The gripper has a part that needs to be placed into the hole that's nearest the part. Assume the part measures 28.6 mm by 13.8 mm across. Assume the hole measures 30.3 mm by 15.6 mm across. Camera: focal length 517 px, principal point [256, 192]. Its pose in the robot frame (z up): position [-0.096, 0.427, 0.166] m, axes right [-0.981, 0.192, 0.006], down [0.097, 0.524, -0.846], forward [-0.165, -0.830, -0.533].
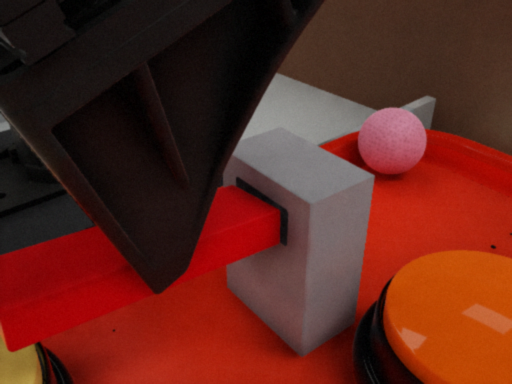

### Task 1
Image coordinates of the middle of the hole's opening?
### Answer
[260, 210]
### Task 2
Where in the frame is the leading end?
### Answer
[256, 212]
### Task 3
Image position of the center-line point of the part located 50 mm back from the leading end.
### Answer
[129, 257]
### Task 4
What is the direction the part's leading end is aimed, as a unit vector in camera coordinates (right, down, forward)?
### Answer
[0.79, -0.26, 0.56]
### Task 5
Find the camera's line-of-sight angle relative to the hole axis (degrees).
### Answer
59°
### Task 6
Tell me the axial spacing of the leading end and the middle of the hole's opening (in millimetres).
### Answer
1.6 mm
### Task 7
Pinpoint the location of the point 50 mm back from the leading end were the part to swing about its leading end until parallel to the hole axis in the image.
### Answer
[130, 267]
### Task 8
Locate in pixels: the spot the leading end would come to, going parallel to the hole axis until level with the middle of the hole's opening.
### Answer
[259, 211]
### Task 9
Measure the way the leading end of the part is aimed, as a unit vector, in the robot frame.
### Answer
[-0.89, -0.45, -0.08]
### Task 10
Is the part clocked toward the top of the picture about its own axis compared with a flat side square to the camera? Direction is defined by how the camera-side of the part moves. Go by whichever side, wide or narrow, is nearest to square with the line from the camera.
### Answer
No
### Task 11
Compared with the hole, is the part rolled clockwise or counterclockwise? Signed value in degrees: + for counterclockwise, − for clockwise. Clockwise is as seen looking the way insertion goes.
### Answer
6
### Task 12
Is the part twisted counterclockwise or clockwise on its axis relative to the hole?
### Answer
Counterclockwise
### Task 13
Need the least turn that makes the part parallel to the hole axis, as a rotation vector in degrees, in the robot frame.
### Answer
[-2, 4, 0]
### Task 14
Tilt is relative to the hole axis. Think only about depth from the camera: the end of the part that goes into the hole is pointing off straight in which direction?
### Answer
Away from the camera
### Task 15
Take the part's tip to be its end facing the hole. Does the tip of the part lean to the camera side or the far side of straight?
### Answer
It leans to the far side, by 3°.
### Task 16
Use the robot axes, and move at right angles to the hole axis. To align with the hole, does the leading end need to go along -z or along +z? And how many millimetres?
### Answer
+z, 0.6 mm
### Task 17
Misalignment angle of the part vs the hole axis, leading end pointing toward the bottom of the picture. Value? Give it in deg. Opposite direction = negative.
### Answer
3
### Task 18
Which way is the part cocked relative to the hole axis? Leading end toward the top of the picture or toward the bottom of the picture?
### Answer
Down
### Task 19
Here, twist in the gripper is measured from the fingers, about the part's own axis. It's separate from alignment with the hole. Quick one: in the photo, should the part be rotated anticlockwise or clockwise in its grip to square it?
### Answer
It should be rotated clockwise in its grip.
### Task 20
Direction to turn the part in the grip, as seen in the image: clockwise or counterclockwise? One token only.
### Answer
clockwise
